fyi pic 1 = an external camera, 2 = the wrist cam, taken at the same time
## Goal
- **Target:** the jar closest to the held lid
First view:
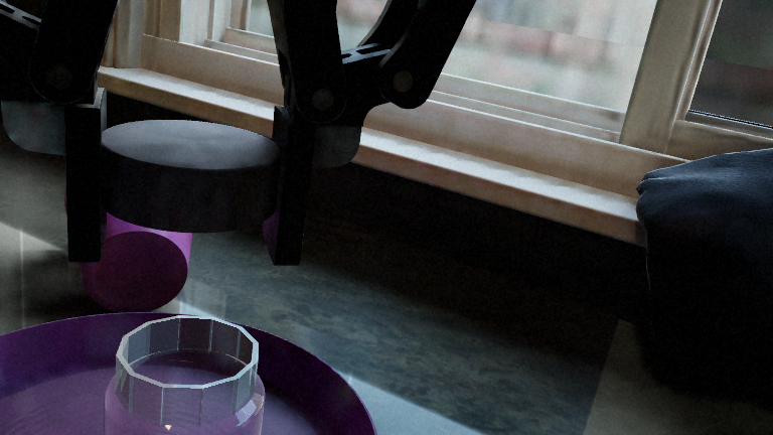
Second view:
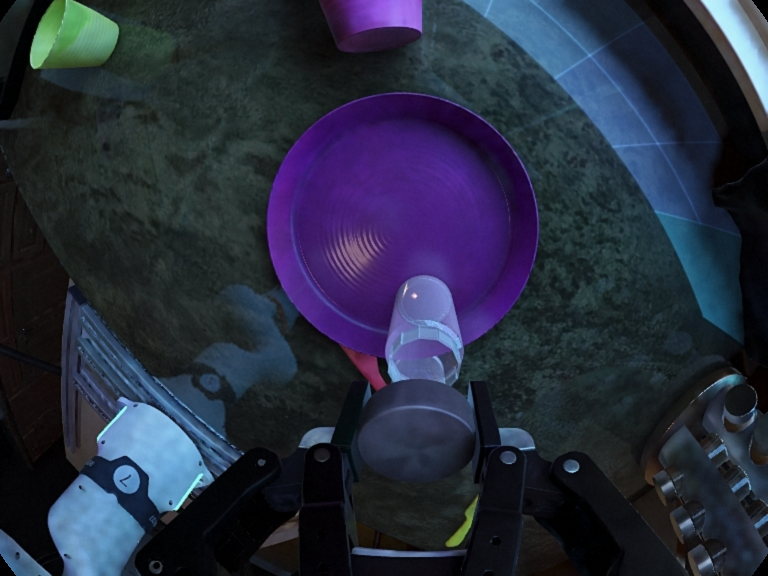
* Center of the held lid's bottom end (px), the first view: (190, 199)
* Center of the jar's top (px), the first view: (190, 348)
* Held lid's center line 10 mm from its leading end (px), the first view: (192, 161)
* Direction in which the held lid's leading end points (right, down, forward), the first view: [-0.15, 0.92, 0.35]
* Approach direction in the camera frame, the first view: [-0.15, 0.93, 0.32]
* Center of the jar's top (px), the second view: (424, 368)
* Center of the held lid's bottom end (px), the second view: (417, 421)
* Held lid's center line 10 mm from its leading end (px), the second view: (416, 440)
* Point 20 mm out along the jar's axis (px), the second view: (424, 393)
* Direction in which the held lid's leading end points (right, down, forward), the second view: [0.12, -0.36, 0.93]
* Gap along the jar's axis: 42 mm
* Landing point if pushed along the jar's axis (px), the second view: (419, 364)
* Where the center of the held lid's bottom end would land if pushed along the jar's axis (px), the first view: (181, 343)

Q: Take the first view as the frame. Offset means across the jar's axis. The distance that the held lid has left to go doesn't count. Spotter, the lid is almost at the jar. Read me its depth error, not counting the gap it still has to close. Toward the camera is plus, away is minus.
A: -3 mm

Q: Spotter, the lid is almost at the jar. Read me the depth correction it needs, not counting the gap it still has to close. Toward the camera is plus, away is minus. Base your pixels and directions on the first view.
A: +3 mm

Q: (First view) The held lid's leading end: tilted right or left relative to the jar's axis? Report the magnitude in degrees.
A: 1 deg right

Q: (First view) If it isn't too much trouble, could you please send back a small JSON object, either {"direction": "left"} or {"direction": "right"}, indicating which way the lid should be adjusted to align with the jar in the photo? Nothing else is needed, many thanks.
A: {"direction": "right"}

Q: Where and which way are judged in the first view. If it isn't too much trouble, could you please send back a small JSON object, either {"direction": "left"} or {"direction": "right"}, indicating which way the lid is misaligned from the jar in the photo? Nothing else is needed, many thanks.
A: {"direction": "left"}

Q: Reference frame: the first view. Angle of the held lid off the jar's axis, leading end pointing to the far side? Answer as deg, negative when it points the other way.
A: 1

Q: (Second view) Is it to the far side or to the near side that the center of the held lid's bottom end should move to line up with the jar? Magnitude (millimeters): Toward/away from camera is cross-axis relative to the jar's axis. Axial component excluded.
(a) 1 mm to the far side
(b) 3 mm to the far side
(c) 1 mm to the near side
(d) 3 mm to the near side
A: b

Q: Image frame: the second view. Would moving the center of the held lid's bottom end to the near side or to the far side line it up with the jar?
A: Far side
